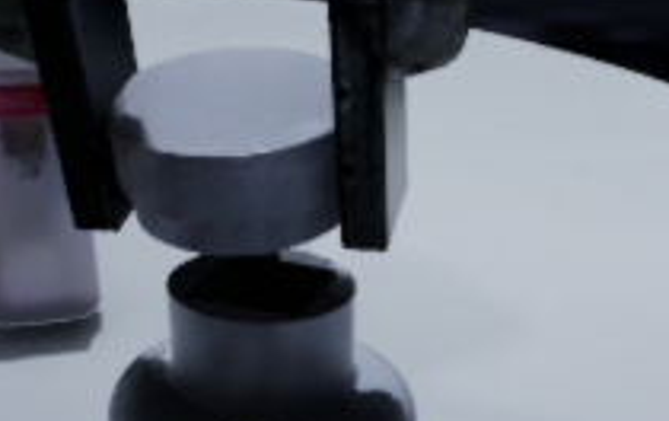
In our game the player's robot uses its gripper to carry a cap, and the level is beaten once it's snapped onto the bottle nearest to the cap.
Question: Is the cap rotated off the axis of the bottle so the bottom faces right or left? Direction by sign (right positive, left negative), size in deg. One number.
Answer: 5
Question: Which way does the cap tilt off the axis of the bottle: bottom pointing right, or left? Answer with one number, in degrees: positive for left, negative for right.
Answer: -5
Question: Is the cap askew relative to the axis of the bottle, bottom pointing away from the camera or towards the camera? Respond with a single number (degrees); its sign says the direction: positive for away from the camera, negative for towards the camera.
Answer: 8
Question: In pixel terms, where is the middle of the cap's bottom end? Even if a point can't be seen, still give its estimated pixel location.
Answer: (246, 197)
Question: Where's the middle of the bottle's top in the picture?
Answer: (262, 282)
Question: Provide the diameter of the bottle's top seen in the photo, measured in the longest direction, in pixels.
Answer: 190 px
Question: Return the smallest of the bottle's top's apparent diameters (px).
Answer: 77 px
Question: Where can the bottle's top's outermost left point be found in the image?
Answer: (165, 281)
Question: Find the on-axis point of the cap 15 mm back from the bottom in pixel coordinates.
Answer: (235, 106)
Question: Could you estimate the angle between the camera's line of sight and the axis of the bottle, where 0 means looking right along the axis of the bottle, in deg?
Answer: 67°
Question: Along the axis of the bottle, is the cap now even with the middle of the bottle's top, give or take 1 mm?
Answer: No
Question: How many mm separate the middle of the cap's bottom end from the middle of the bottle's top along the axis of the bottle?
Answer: 14 mm
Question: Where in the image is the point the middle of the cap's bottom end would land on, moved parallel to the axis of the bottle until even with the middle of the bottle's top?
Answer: (248, 278)
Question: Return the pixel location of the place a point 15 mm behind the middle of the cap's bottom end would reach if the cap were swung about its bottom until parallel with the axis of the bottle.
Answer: (243, 101)
